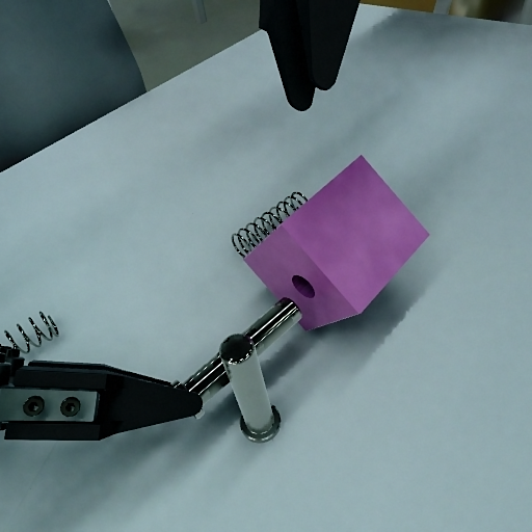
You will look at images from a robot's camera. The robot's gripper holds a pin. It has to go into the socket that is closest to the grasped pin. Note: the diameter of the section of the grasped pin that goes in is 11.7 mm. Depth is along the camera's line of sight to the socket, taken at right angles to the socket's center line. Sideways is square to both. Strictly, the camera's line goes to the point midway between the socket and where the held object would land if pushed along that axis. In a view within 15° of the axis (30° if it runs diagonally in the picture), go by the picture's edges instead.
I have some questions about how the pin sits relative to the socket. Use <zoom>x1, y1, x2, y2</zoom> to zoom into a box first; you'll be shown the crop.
<zoom>240, 250, 350, 360</zoom>
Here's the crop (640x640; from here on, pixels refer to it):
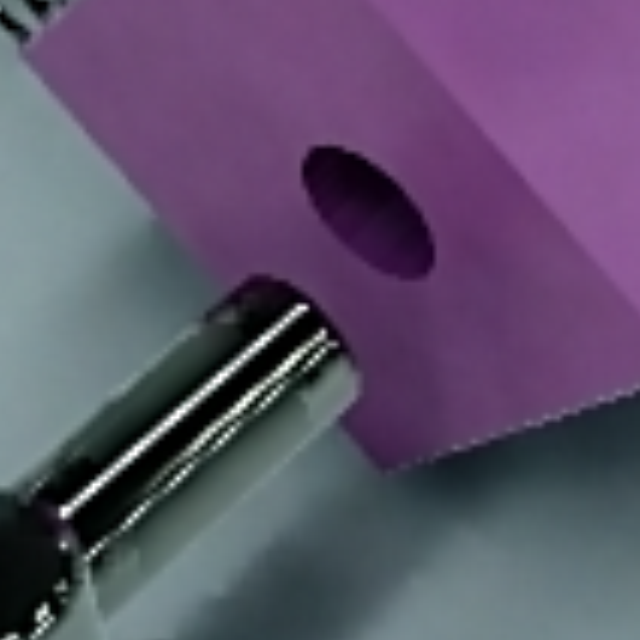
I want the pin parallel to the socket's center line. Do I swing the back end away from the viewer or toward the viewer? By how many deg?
toward, 5°
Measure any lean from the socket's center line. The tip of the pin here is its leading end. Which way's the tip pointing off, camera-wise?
Toward the camera.
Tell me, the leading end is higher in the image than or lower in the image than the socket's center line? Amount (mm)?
lower, 3.1 mm
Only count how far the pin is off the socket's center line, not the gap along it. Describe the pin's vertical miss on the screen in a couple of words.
Too far down
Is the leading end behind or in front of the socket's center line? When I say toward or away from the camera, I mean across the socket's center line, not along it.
behind
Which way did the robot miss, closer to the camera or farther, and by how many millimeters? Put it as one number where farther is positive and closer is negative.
+4.0 mm
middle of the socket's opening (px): [367, 213]
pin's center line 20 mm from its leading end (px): [107, 508]
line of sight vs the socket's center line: 62°
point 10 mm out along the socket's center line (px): [279, 300]
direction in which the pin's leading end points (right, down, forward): [0.73, -0.58, 0.36]
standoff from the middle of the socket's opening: 8.1 mm
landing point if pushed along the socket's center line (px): [379, 261]
